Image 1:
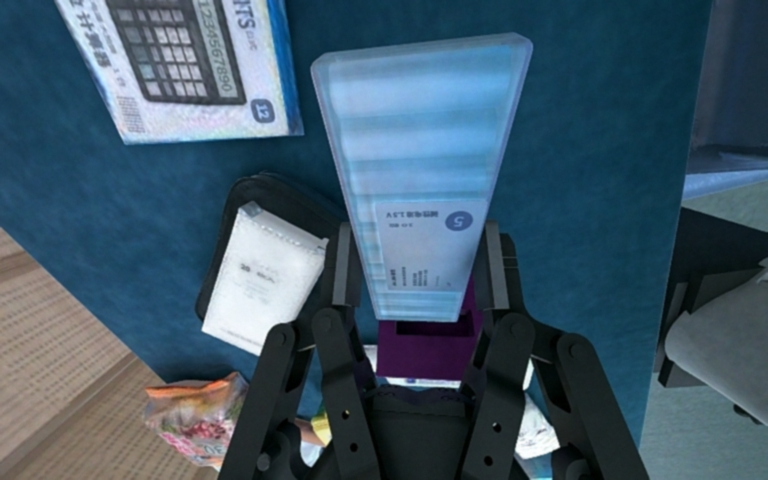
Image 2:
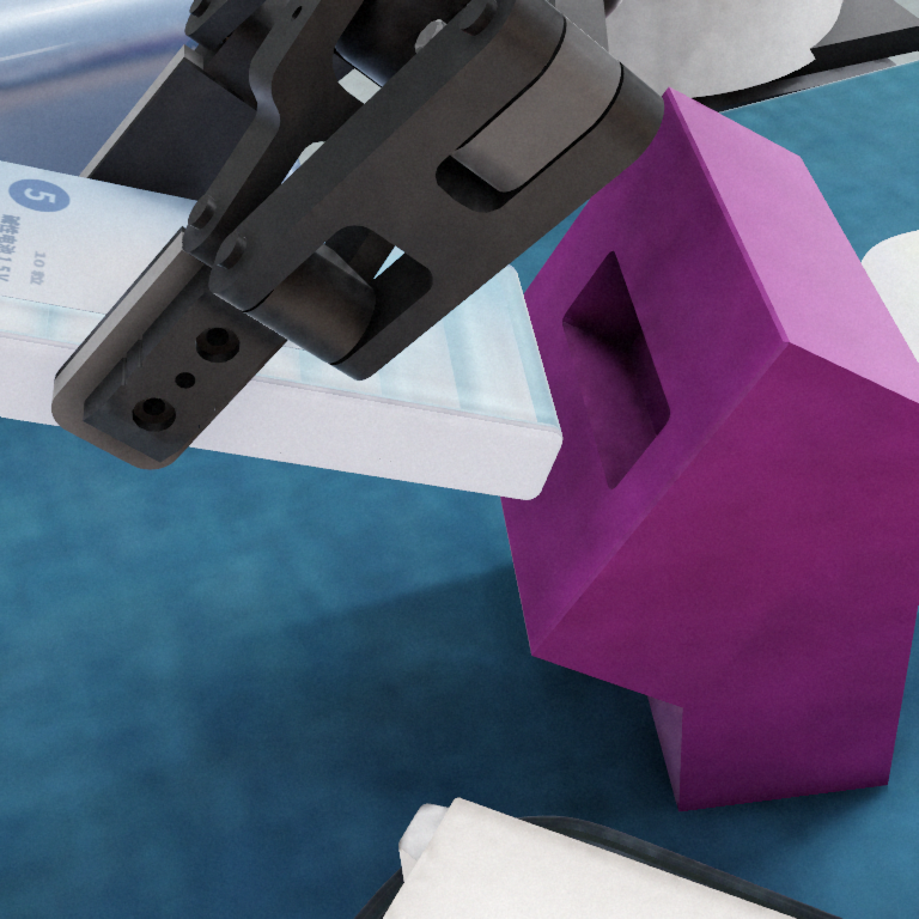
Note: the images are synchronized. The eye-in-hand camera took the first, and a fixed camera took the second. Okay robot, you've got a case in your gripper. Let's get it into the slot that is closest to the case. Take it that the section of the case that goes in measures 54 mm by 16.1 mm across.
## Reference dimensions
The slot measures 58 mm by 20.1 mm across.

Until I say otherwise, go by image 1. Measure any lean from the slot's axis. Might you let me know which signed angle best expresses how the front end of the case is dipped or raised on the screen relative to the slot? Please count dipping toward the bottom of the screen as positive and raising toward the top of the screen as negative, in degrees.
+13°

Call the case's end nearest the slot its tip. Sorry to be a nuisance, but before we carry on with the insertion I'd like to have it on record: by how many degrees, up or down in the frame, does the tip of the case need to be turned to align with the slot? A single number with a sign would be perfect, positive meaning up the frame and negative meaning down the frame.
+13°

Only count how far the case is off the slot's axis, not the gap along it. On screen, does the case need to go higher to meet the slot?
No

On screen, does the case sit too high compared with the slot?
Yes

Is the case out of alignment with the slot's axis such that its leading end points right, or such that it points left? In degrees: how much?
Right, 1°

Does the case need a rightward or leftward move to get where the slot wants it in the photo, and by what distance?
Rightward, 13.7 mm

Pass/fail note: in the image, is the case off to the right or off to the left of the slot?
Off to the left
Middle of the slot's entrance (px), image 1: (433, 321)
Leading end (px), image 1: (415, 311)
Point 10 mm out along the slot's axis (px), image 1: (434, 318)
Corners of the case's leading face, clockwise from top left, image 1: (378, 300), (454, 301), (457, 323), (376, 320)
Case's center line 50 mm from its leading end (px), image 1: (415, 268)
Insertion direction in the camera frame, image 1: [0.09, 0.50, 0.86]
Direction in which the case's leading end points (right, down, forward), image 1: [0.10, 0.68, 0.73]
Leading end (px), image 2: (528, 378)
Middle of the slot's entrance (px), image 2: (611, 363)
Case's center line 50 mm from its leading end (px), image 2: (264, 327)
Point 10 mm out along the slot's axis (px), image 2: (569, 345)
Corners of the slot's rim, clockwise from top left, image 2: (613, 247), (672, 416), (610, 494), (560, 319)
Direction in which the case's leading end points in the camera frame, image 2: [0.94, 0.16, 0.29]
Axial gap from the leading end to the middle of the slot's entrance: 20.1 mm
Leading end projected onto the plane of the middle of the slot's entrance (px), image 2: (617, 416)
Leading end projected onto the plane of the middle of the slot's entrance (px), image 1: (415, 317)

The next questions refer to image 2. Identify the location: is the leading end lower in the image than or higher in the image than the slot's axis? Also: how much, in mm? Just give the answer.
Lower, 8.9 mm

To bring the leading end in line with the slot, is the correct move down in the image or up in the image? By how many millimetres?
Up, 8.9 mm
